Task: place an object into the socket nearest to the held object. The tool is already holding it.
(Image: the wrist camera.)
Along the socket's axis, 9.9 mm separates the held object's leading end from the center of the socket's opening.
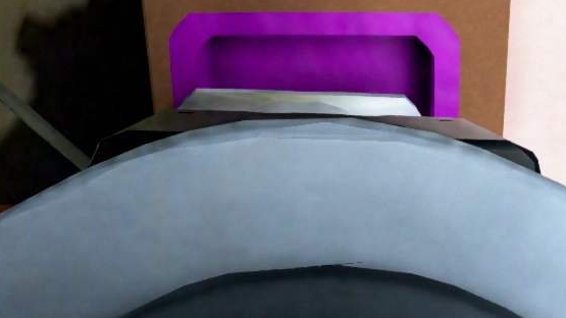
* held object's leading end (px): [298, 190]
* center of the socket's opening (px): [317, 137]
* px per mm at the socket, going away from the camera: 4.0
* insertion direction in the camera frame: [0.01, -0.37, 0.93]
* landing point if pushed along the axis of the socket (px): [302, 169]
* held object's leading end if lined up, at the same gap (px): [313, 157]
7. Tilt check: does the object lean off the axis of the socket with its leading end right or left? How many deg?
4° left
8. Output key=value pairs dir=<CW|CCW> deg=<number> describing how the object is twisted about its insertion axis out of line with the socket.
dir=CW deg=4
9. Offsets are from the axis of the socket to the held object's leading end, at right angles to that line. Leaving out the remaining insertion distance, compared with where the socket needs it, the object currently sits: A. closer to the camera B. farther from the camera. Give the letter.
B
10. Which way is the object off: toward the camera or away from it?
Away from the camera, 8.5 mm.
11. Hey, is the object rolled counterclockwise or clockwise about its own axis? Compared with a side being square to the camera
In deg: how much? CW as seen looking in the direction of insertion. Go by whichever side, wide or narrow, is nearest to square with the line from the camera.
1° counterclockwise
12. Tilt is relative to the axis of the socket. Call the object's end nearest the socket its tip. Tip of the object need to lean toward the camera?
Yes
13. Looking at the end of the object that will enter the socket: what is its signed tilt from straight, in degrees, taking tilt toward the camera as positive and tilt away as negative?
-2°
